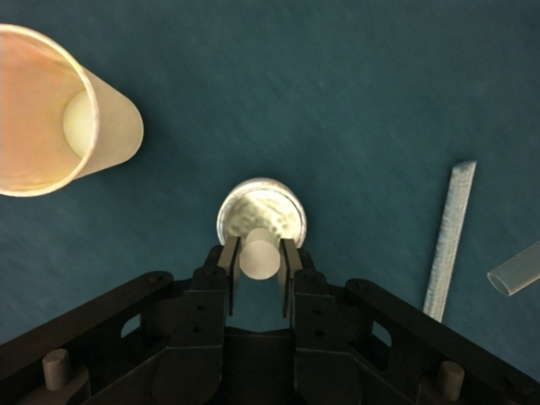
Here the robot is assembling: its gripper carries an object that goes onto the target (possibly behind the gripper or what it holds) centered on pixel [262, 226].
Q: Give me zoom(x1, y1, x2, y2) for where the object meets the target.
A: zoom(200, 140, 340, 280)
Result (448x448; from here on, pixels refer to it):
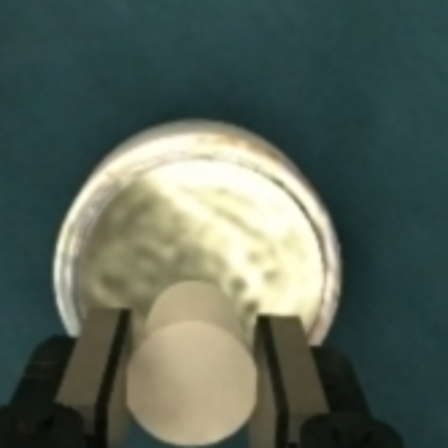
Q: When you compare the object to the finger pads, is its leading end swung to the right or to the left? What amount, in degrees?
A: 0°
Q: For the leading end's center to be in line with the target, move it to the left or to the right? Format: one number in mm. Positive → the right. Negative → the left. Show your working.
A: Leading end at (193, 319), target at (198, 276)
Gap along the axis ≈ 32.0 mm
Pushed straight on, it lands at (191, 275)
Its miss has a component of 7.2 px to the left
Scale that way ≈ 4.78 px/mm
Offset = 7.2 / 4.78 = 1.5 mm
Answer: +1.5
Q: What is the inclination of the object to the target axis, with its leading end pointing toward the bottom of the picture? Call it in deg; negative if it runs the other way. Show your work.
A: Leading end at (193, 319)
20 mm back along its center line: (192, 369)
If it were straight, that would be at (194, 354)
The difference has a component of 14.8 px toward the bottom of the picture
At about 6.06 px/mm, that's 14.8 / 6.06 = 2.4 mm
Its back end leans asin(2.4 / 20) = 7° that way, so its leading end points toward the top of the picture
Answer: -7
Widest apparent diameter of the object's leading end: 86 px
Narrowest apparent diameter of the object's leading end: 79 px
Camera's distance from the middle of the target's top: 20.9 cm
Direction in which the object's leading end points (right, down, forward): [-0.02, -0.28, 0.96]
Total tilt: 7°
